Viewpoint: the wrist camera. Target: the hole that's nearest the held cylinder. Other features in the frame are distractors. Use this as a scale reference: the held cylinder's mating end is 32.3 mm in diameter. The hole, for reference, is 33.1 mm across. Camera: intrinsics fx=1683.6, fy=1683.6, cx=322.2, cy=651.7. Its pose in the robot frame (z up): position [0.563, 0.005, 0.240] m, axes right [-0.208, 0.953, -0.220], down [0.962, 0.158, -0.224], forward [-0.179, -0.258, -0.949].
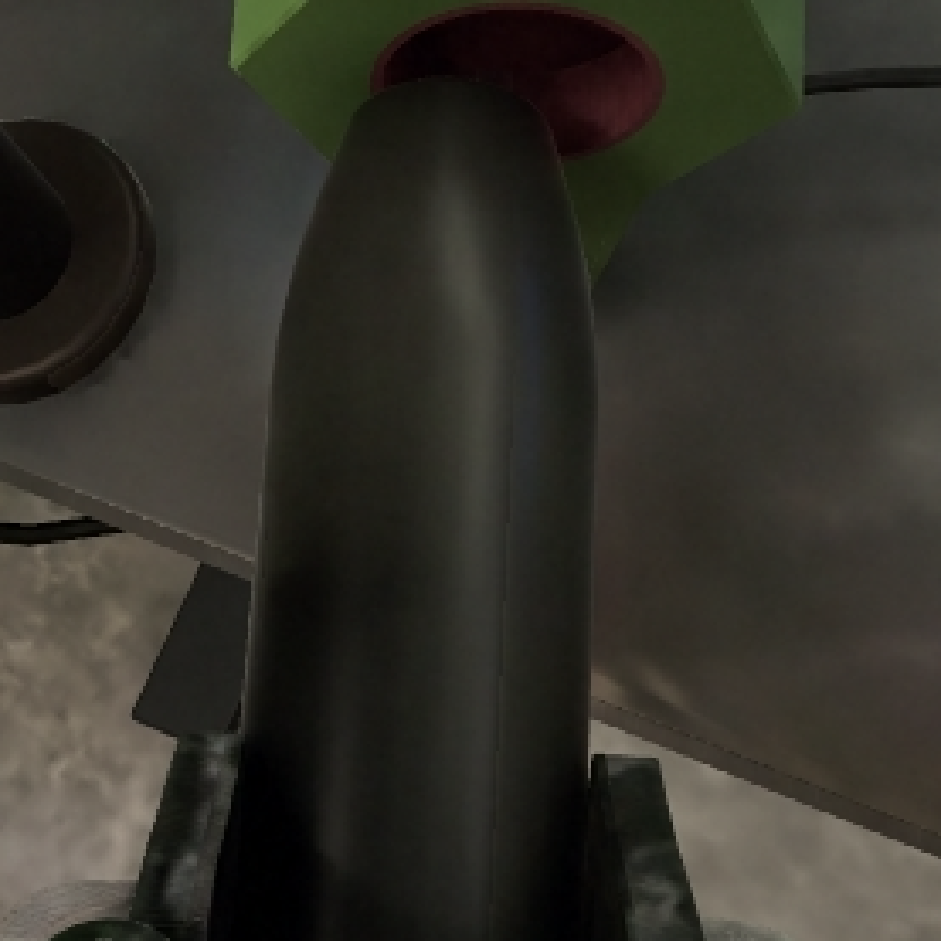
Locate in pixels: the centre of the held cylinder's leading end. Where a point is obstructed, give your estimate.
(449,127)
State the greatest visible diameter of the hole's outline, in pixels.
272 px
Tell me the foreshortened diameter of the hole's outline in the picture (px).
151 px
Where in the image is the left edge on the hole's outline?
(377,86)
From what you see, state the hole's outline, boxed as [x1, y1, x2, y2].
[381, 9, 653, 160]
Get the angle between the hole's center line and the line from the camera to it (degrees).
59 deg
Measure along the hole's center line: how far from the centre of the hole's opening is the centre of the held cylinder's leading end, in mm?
2.0 mm
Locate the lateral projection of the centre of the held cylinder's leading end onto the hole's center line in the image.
(515,106)
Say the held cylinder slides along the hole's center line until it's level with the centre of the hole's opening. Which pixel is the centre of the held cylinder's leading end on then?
(450,112)
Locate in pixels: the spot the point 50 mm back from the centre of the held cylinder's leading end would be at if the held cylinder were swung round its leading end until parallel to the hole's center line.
(424,517)
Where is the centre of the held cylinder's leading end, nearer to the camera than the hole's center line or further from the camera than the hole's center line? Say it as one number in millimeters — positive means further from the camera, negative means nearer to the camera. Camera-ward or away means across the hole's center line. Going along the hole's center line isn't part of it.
5.3
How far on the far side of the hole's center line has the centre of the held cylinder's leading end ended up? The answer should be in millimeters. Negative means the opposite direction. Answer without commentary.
5.3
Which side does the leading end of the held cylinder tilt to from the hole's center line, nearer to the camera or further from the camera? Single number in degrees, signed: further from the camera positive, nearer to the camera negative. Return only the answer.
1
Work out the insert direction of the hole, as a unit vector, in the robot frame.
[-0.99, -0.14, 0.00]
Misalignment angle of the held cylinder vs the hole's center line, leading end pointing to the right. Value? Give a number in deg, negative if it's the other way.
0
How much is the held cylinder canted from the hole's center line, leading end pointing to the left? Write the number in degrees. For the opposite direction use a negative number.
0
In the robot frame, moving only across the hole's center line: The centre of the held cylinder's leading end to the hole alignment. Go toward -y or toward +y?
+y
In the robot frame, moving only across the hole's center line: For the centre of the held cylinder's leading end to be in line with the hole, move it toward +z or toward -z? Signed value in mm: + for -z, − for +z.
-4.0
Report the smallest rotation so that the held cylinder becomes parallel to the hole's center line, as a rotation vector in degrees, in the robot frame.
[0, 1, 0]
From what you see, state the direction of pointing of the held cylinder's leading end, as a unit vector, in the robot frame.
[-0.99, -0.15, -0.01]
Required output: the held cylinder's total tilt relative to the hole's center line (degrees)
1 deg
